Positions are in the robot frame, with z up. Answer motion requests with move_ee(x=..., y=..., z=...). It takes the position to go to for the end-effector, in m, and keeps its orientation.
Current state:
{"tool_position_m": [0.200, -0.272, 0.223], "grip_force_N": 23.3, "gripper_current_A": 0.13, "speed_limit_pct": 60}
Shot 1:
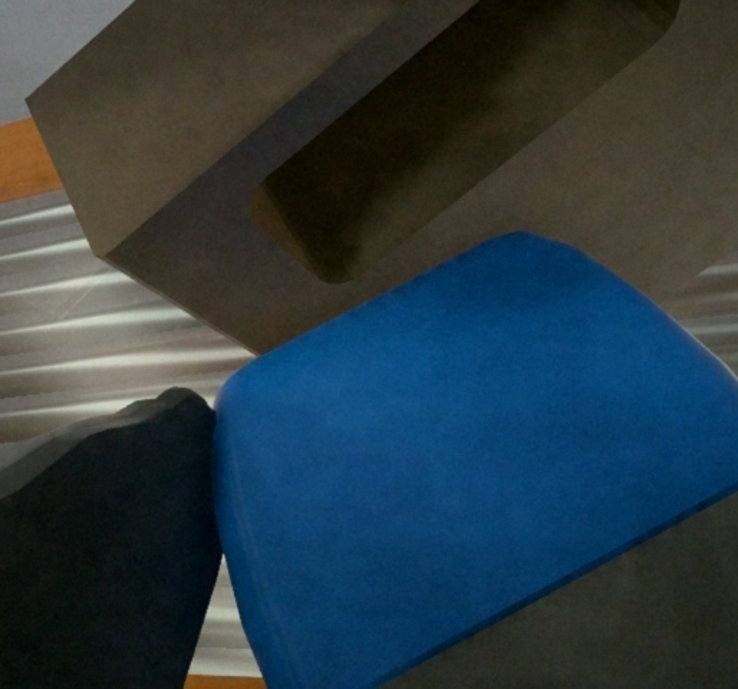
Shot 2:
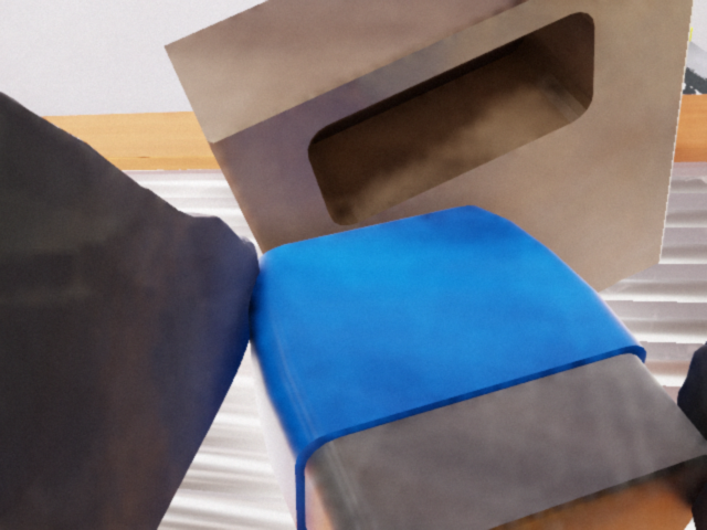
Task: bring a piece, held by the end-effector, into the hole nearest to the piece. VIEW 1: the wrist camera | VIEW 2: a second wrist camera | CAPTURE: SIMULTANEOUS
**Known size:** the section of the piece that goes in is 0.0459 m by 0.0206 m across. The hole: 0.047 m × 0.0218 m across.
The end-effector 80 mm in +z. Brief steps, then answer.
Now at [0.200, -0.272, 0.223]
Move by [0.000, 0.000, 0.080]
x: 0.200 + 0.000 = 0.200
y: -0.272 + 0.000 = -0.272
z: 0.223 + 0.080 = 0.303
=> move_ee(x=0.200, y=-0.272, z=0.303)
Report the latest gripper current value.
0.13 A
